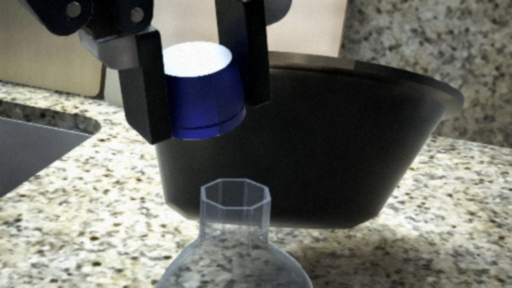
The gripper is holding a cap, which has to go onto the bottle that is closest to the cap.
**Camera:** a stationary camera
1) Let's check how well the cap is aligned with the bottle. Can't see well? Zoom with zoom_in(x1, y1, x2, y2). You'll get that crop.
zoom_in(70, 8, 350, 288)
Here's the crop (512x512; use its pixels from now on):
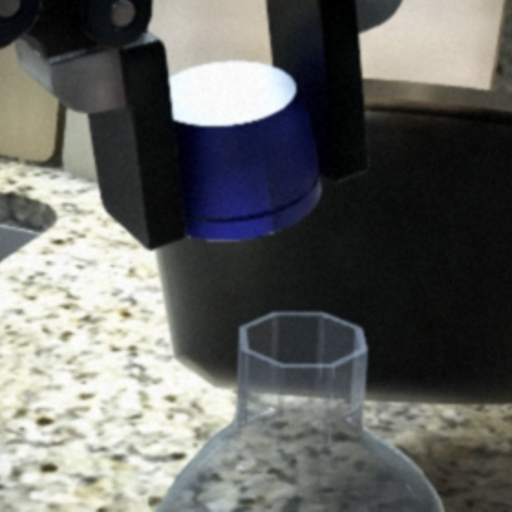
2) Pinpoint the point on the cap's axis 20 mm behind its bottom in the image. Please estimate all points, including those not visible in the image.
[226, 100]
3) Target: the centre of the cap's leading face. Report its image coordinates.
[235, 199]
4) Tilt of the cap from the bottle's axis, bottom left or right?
right
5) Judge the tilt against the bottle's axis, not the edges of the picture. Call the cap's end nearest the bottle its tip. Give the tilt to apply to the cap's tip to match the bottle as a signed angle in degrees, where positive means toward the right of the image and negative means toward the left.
-5.5°
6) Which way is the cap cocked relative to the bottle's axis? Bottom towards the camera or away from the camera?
away
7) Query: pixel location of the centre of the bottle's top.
[302, 338]
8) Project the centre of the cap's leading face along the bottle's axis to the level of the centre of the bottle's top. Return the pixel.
[231, 352]
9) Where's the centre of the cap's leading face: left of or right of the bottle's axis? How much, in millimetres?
left, 13.5 mm
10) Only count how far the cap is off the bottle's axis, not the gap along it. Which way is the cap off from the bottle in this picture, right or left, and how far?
Left, 13.5 mm
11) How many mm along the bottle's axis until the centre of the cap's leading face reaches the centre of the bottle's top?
31.0 mm
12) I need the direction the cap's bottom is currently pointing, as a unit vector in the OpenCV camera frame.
[0.04, 0.85, 0.53]
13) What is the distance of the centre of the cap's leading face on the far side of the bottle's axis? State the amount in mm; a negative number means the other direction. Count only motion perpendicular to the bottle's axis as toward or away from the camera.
-7.0
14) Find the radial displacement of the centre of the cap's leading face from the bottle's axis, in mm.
15.2 mm
